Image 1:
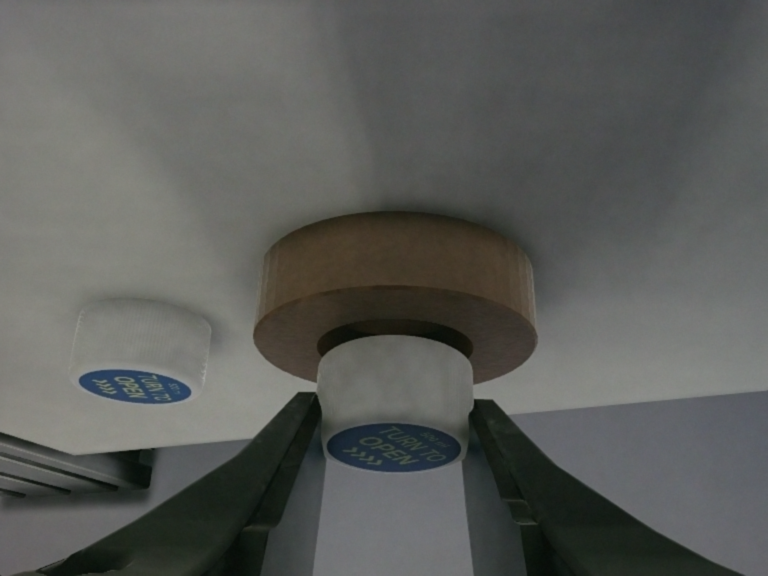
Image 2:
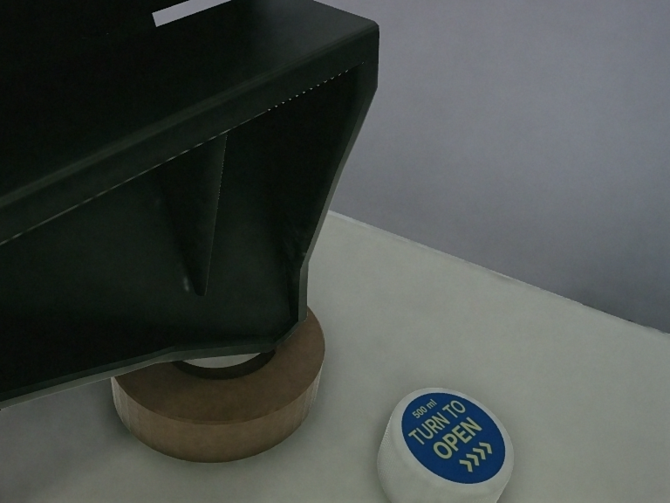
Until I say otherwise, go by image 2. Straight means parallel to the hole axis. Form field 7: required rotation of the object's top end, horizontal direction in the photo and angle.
Right, 5°

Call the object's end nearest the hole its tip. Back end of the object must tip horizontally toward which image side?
Right

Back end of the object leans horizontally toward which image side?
Left

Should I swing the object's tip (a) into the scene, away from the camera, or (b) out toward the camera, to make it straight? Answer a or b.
b

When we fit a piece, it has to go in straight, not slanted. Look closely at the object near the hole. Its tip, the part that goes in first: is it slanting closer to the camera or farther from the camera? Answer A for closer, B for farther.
B

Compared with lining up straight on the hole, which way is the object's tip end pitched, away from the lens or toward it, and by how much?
Away from the lens, 4°
